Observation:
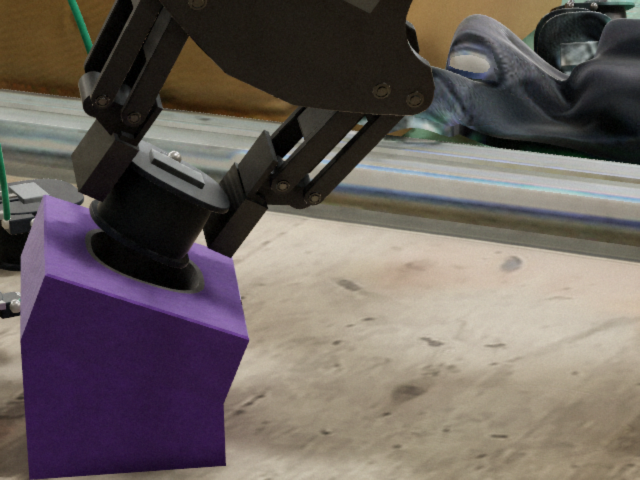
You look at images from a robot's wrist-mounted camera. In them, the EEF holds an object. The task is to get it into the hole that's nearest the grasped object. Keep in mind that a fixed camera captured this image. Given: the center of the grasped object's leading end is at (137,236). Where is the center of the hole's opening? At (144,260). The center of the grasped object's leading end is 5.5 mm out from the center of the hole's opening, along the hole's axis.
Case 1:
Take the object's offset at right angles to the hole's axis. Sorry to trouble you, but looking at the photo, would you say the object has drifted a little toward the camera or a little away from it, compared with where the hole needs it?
away
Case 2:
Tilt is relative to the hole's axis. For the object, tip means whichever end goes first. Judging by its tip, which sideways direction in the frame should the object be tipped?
Right
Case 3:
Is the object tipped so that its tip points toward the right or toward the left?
Its tip points toward the left.
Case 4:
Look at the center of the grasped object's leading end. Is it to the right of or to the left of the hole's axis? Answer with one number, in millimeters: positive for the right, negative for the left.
-4.4
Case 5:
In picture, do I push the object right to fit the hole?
Yes
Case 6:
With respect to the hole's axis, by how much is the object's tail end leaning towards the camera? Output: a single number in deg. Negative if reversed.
-4
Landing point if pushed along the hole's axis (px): (130,253)
